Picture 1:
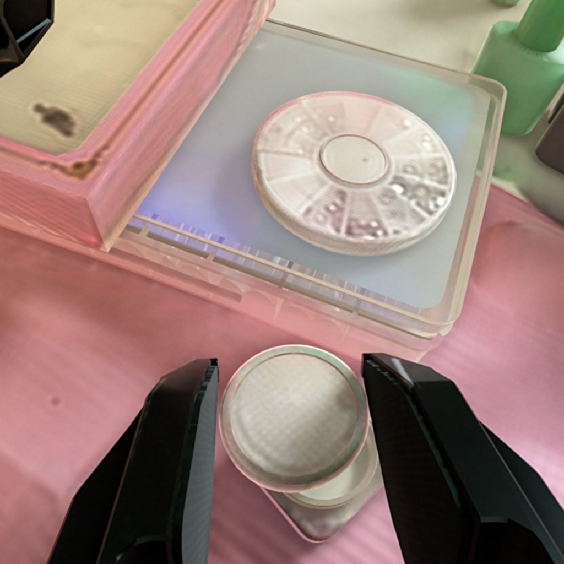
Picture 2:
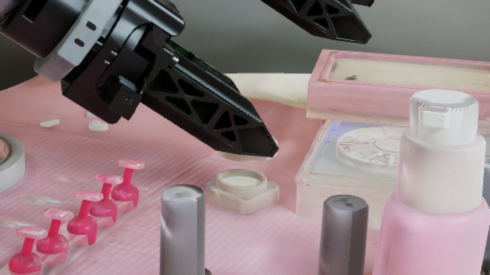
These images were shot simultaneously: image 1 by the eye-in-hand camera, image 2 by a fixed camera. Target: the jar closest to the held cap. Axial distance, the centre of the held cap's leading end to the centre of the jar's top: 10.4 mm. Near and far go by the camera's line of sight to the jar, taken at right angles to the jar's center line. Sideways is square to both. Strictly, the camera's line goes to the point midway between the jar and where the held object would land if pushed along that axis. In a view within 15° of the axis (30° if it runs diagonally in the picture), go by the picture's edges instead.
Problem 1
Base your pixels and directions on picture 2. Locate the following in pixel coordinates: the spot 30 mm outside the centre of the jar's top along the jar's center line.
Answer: (243, 120)

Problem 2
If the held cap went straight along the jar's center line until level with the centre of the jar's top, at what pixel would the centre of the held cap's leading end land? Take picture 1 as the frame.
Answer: (289, 431)

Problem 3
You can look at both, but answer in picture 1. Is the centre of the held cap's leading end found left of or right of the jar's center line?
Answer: Left

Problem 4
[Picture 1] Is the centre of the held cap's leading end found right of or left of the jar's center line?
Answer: Left

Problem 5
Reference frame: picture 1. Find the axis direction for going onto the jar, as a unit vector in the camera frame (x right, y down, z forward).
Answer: [-0.08, 0.52, 0.85]

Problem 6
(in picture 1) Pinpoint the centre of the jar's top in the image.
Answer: (323, 447)

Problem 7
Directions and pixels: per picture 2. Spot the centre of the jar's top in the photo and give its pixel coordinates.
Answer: (241, 177)

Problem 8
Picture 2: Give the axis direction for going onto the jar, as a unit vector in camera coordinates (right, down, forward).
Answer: [-0.03, 0.94, 0.34]

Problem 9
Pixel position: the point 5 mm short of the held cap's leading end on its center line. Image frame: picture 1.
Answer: (294, 412)

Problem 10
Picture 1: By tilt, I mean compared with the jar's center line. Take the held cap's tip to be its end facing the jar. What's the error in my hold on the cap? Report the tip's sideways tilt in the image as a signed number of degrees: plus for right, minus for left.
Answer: 2°

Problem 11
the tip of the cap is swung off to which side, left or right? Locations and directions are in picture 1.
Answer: right

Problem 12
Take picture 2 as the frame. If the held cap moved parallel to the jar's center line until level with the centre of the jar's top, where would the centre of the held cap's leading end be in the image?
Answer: (246, 171)

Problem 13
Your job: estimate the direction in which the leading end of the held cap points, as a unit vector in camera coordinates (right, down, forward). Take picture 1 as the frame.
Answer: [-0.04, 0.51, 0.86]

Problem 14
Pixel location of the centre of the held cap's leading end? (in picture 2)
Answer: (247, 152)

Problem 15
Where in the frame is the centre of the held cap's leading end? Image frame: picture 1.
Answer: (293, 418)

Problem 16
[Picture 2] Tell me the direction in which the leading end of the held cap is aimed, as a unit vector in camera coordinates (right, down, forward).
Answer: [-0.01, 0.95, 0.31]

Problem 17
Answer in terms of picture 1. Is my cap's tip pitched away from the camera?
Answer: Yes.

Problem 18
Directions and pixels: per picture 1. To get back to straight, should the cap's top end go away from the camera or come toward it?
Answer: Away
